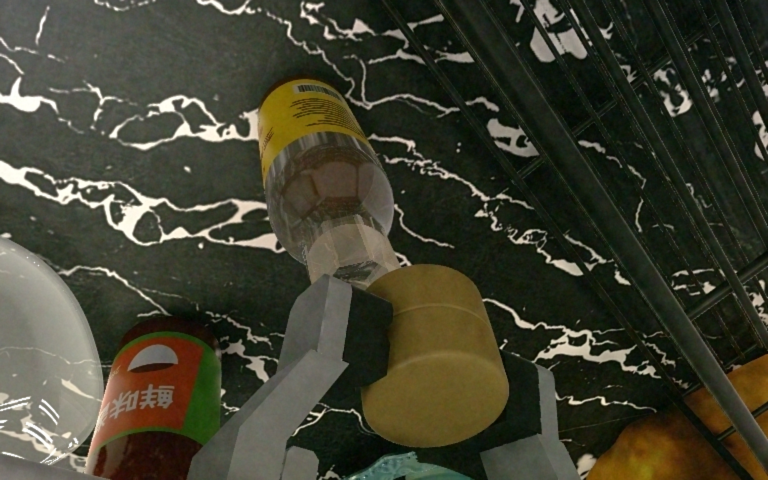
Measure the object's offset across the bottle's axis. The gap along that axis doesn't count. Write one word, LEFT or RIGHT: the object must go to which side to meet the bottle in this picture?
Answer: LEFT
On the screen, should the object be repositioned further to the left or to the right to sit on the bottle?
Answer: It should be repositioned further to the left.
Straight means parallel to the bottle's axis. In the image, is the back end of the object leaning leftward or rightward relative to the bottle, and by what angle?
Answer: Leftward, 8.3°
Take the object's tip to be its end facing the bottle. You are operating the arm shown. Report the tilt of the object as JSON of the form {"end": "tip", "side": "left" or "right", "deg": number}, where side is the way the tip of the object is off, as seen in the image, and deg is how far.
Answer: {"end": "tip", "side": "right", "deg": 8.3}
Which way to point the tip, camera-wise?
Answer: Away from the camera.
